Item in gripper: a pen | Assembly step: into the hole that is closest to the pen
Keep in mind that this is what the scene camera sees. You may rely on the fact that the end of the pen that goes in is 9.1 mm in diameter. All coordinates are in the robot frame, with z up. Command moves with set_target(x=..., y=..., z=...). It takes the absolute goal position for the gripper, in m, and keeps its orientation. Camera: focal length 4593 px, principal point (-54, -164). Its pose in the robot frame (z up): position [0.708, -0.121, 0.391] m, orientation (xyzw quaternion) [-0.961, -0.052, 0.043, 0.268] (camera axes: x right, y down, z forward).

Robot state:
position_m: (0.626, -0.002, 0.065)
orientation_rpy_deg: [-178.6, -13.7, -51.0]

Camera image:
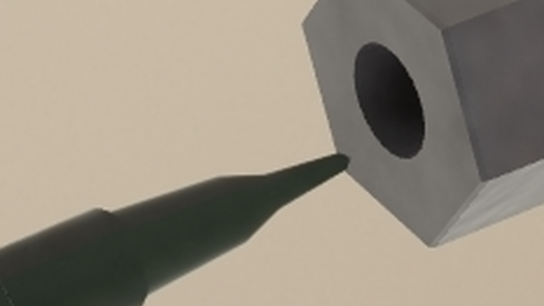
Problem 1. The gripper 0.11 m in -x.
set_target(x=0.516, y=-0.002, z=0.065)

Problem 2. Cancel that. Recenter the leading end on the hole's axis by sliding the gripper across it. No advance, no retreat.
set_target(x=0.623, y=0.001, z=0.064)
